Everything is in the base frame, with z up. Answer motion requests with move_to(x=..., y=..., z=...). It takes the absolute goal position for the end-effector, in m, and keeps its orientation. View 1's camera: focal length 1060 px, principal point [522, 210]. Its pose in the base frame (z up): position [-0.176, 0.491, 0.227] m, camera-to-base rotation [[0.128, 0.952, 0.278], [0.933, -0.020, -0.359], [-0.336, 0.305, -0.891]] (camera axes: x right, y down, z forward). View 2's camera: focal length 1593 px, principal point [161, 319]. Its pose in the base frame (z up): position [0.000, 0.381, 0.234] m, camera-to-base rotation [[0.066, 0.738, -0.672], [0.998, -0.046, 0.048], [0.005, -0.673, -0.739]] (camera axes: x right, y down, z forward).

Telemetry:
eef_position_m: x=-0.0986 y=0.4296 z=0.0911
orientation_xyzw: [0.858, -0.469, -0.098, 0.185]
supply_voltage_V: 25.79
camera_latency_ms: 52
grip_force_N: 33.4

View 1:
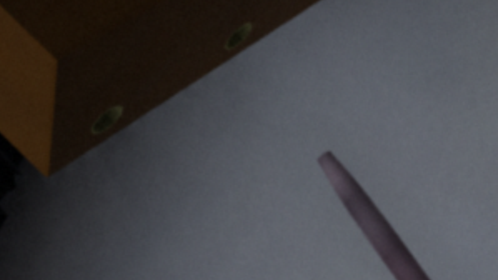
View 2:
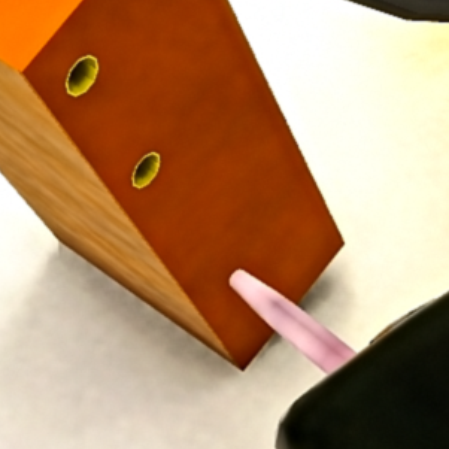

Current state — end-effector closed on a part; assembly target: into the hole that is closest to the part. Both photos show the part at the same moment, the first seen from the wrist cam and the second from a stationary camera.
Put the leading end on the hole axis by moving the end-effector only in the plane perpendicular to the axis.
move_to(x=-0.1024, y=0.4338, z=0.0922)

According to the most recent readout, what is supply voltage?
25.79 V

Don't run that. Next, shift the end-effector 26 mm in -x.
move_to(x=-0.1246, y=0.4296, z=0.0911)
